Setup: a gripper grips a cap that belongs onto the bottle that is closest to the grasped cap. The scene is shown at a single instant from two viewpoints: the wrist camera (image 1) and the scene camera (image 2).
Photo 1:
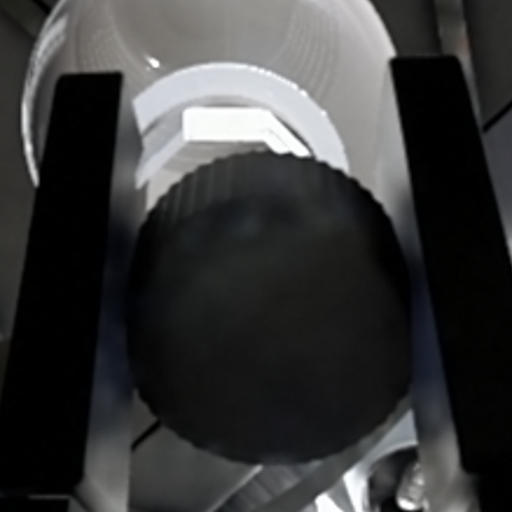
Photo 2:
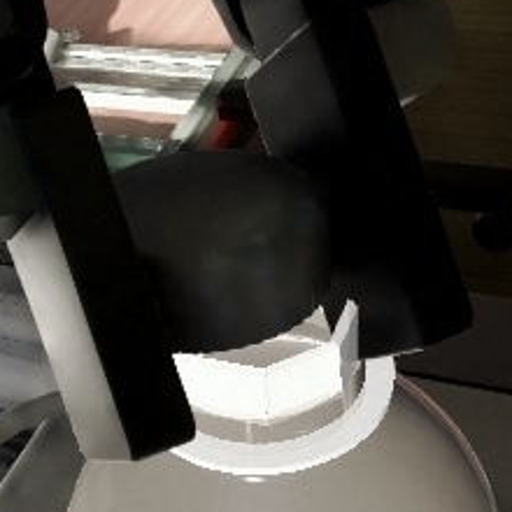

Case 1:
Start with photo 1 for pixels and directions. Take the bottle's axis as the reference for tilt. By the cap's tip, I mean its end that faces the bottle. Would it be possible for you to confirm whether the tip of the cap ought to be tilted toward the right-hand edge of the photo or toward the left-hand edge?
It ought to be tilted toward the left-hand edge.
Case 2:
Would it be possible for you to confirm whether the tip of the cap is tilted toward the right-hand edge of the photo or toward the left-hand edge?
It is tilted toward the right-hand edge.
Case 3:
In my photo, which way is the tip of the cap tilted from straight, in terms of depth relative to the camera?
Toward the camera
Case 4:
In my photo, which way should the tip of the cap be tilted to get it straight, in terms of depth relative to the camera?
Away from the camera
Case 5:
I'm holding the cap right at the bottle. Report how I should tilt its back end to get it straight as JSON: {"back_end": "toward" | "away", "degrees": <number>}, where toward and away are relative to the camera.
{"back_end": "toward", "degrees": 5}
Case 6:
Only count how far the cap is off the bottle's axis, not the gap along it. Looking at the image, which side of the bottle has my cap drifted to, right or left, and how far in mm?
Right, 3.8 mm
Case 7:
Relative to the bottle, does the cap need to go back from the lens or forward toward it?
Forward toward the lens, 5.0 mm.
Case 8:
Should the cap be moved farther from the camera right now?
No
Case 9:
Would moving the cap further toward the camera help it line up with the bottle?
Yes
